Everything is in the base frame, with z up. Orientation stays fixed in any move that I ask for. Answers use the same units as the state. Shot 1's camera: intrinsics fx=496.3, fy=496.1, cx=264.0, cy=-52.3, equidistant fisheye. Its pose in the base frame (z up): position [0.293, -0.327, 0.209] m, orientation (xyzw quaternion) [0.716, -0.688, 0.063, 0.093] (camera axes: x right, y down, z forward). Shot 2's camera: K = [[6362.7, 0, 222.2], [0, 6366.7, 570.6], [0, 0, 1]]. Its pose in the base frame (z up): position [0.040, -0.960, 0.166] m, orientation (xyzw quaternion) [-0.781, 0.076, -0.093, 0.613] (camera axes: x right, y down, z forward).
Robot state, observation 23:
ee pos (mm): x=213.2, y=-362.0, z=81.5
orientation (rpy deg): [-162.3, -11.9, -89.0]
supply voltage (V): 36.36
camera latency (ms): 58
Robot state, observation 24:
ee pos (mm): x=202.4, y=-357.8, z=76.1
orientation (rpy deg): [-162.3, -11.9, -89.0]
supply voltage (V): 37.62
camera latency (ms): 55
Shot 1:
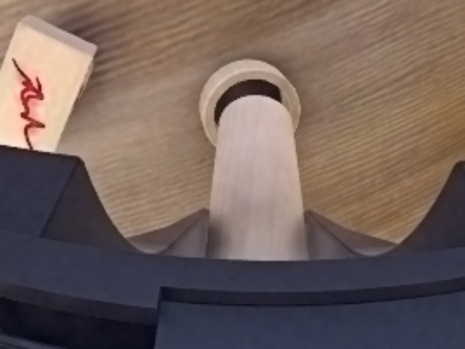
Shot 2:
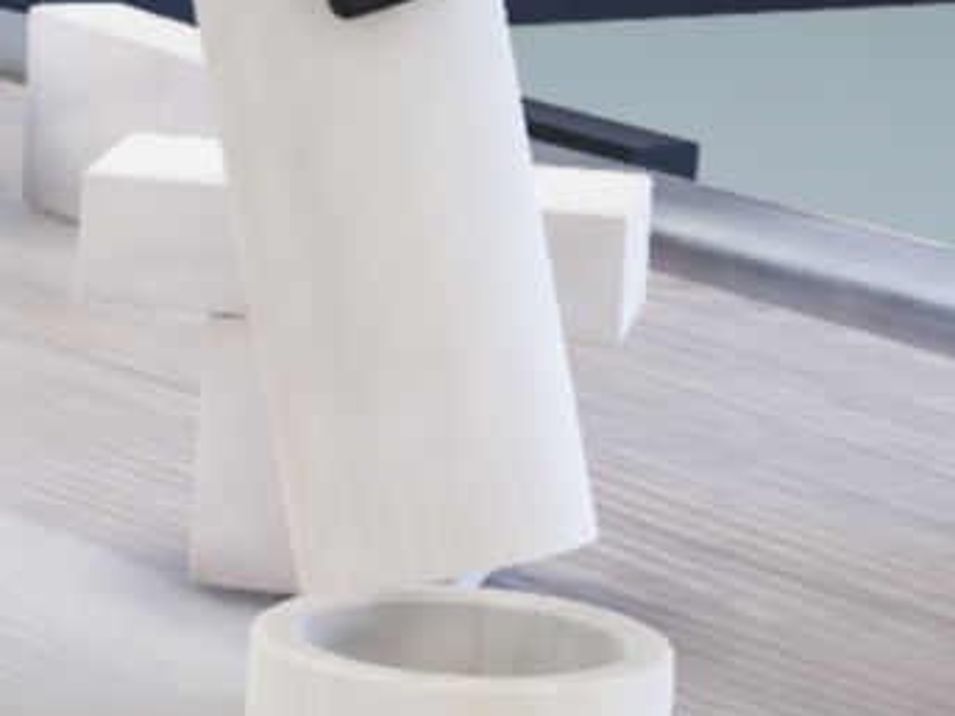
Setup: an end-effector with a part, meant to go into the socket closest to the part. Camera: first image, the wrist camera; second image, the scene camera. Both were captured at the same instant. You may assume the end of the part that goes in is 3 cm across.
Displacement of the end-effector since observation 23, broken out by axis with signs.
x=-10.8, y=4.2, z=-5.4
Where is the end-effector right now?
x=202.4, y=-357.8, z=76.1
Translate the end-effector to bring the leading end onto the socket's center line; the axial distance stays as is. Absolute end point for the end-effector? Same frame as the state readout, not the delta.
x=204.3, y=-357.9, z=76.1
